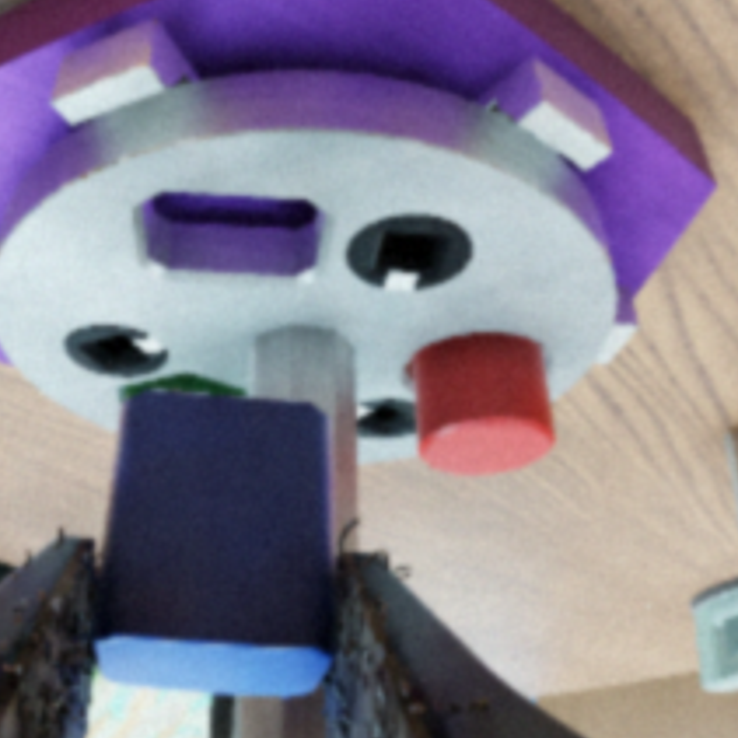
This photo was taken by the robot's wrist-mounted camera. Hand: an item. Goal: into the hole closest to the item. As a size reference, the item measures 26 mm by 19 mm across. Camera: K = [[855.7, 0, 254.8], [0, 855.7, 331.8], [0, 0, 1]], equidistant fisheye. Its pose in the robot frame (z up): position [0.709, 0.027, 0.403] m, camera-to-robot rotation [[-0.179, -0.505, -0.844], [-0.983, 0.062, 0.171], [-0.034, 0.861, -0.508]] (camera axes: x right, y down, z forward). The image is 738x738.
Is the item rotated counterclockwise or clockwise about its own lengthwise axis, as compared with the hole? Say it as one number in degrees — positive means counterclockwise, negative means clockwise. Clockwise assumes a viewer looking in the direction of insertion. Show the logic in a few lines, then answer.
Across its leading end, its midline runs from (123, 424) to (323, 440)
Matched to the hole, that would run from (123, 427) to (324, 437)
So it's rolled about 2° clockwise
Final answer: -2
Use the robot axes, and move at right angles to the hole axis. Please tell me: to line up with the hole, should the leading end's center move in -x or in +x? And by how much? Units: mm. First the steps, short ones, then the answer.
Move right ≈ -0.4 mm, along [-0.23, -0.97, 0.00]
Move away from the camera ≈ 3.6 mm, along [-0.97, 0.23, 0.00]
x: -0.4 × -0.23 + 3.6 × -0.97 = -3.4 mm
Final answer: -x, 3.4 mm
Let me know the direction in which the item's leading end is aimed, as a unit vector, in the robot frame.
[-0.15, 0.04, -0.99]
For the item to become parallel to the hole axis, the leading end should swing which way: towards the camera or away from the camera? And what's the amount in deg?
towards, 9 deg
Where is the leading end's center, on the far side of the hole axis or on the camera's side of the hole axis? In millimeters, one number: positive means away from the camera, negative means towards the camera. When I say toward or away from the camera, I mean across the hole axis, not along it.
-3.6
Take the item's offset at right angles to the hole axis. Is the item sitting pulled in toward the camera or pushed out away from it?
Pulled in toward the camera, 3.6 mm.
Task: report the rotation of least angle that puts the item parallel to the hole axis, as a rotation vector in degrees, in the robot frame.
[-2, -9, 0]
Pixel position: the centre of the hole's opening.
(232, 242)
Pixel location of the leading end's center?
(223, 433)
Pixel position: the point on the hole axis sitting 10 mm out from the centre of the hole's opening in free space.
(228, 298)
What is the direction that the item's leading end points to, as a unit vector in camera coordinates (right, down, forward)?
[0.02, -0.77, 0.64]
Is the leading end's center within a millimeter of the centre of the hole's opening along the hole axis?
no
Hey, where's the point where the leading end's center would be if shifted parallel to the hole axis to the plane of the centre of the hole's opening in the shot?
(235, 228)
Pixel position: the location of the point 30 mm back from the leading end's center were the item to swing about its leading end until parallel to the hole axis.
(211, 665)
